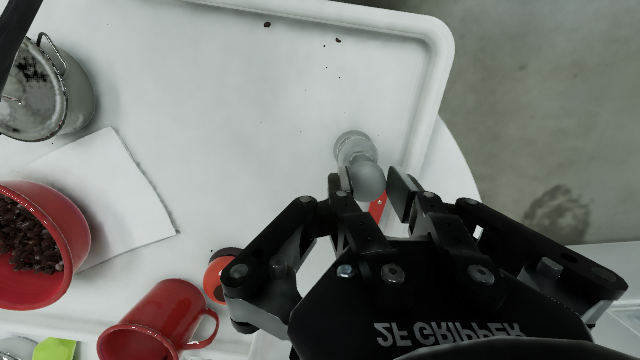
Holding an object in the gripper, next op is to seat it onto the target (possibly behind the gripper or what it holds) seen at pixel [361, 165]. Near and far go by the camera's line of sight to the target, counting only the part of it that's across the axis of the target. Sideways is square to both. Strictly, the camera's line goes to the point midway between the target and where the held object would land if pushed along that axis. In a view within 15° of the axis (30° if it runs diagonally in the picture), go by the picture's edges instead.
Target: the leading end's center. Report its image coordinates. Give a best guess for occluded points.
(364,180)

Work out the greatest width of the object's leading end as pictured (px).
42

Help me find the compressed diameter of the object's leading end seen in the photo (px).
37

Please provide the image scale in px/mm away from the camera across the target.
1.1

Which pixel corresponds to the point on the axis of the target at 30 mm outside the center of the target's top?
(366,176)

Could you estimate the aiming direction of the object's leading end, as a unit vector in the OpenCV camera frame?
[-0.02, -0.39, 0.92]

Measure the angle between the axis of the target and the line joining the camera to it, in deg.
16

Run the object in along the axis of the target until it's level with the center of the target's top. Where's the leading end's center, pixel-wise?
(359,169)

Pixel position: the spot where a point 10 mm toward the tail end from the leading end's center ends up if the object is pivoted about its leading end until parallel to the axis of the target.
(366,185)

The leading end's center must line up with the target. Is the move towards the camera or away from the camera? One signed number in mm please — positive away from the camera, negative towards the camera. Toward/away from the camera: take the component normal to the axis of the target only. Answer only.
-2.4

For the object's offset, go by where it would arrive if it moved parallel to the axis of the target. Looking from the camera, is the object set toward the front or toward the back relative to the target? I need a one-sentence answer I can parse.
It is set toward the back.

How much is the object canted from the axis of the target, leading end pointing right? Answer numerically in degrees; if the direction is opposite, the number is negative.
0

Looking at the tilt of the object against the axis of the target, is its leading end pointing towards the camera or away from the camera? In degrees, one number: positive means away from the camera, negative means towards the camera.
-6

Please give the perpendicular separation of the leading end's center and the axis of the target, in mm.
3.6
